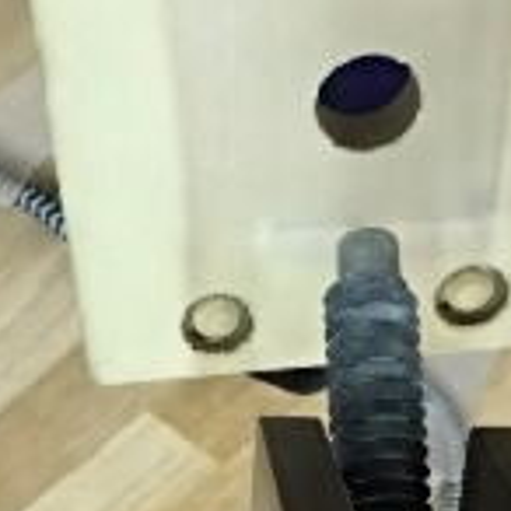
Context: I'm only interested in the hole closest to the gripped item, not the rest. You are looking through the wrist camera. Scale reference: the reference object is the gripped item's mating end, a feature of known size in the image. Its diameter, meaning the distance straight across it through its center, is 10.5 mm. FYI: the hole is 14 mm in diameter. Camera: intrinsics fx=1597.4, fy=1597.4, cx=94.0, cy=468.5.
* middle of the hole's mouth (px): [368, 104]
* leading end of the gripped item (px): [367, 242]
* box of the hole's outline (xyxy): [316, 55, 421, 150]
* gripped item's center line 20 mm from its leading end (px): [375, 389]
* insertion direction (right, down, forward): [0.00, -0.65, 0.76]
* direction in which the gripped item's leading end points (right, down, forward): [0.03, -0.91, 0.42]
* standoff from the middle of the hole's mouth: 30.1 mm
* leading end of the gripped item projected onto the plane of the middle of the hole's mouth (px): [338, 121]
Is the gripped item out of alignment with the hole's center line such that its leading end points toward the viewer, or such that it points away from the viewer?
toward
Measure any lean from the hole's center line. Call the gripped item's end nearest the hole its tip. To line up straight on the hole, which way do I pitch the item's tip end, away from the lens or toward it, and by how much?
Away from the lens, 23°
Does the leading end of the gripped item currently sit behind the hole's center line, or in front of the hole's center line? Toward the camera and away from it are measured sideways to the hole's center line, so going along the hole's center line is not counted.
behind
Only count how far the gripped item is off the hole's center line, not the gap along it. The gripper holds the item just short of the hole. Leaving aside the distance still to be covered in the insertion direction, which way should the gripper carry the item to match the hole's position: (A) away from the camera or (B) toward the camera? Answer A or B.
B
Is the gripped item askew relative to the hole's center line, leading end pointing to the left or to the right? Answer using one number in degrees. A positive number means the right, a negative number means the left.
9
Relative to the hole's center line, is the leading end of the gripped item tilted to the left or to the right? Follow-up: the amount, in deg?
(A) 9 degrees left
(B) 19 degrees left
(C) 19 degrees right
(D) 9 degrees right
D
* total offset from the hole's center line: 4.5 mm
